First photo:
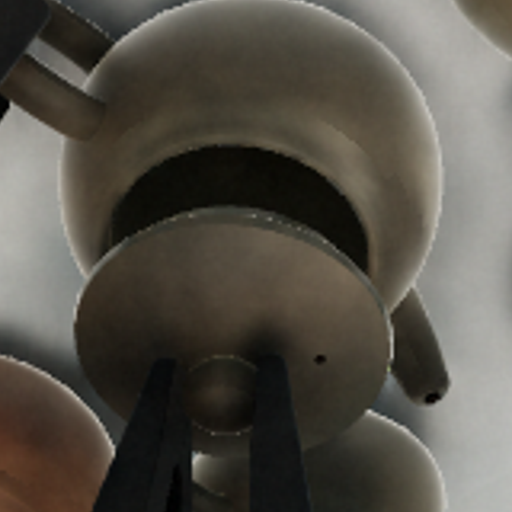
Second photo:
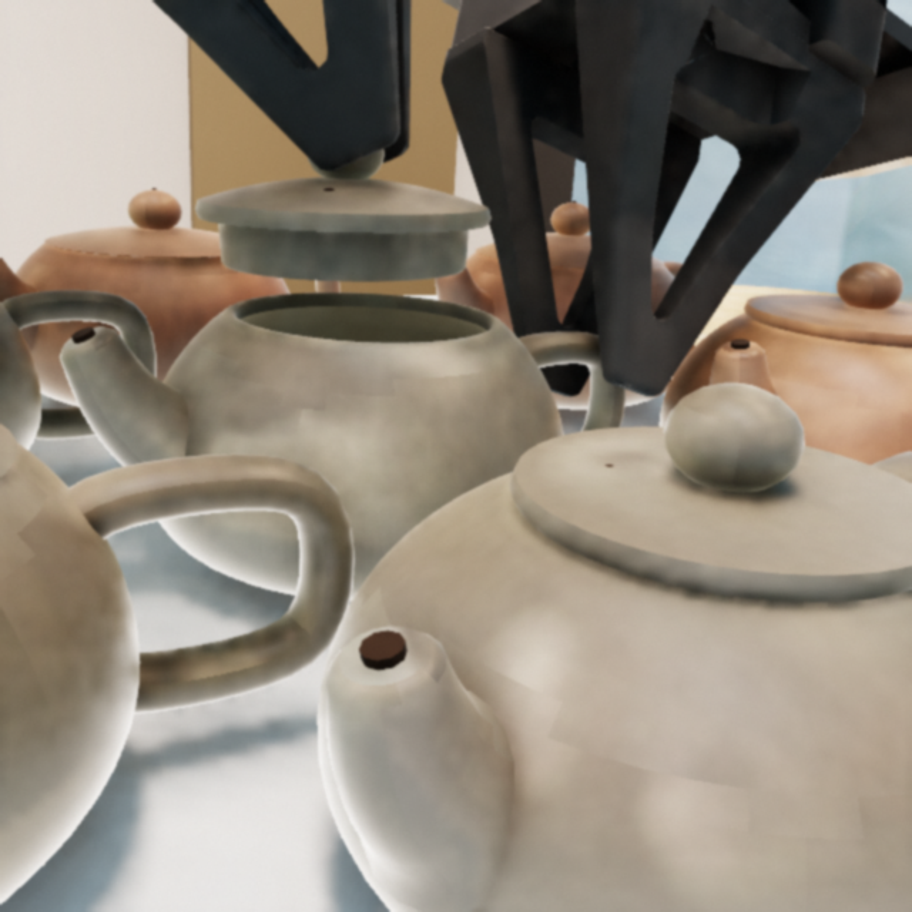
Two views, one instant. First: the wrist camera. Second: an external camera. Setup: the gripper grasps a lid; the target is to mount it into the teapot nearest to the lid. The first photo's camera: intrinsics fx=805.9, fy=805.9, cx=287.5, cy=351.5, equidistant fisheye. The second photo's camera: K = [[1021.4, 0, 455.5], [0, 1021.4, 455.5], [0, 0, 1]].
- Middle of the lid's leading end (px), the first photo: [236, 312]
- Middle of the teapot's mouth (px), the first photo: [237, 262]
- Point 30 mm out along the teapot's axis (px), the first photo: [219, 382]
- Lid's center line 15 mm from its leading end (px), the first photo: [227, 375]
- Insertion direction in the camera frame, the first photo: [0.04, -0.66, 0.75]
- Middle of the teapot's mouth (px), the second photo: [365, 316]
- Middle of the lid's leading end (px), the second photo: [345, 265]
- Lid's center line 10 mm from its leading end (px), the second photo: [345, 208]
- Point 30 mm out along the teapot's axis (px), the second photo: [371, 144]
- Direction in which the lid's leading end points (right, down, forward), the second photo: [-0.03, 0.95, 0.30]
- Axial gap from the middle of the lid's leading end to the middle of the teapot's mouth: 8.9 mm
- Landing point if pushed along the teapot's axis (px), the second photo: [343, 314]
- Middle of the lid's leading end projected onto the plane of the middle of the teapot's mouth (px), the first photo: [240, 281]
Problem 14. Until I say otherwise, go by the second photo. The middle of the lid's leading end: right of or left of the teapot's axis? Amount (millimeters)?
3.9 mm left
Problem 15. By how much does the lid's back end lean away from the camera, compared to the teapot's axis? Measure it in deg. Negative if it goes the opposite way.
1
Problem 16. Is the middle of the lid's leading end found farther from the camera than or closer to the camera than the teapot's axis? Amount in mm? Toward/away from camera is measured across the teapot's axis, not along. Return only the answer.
1.0 mm farther
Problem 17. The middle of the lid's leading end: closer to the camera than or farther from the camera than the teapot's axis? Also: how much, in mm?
1.0 mm farther
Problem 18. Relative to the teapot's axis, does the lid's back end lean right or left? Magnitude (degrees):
1 degree left
